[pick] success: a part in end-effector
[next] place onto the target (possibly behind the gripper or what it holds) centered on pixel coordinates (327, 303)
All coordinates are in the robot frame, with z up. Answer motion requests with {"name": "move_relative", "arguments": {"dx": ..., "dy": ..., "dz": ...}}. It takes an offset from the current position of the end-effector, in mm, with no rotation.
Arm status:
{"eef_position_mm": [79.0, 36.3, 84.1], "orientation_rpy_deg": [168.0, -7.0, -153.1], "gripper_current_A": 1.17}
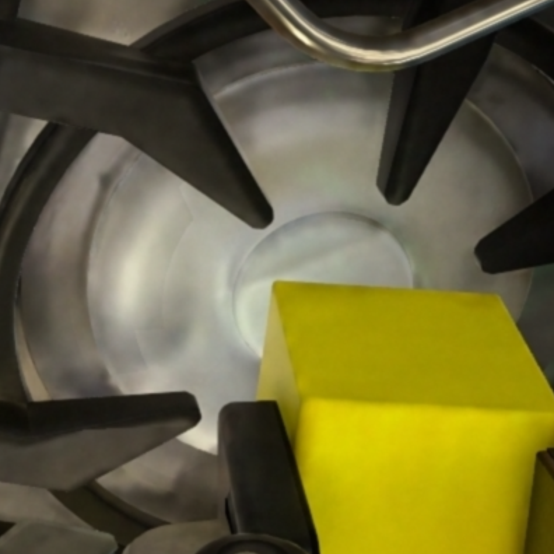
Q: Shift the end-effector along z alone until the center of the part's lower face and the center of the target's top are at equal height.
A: {"name": "move_relative", "arguments": {"dx": 0.0, "dy": 0.0, "dz": -47.4}}
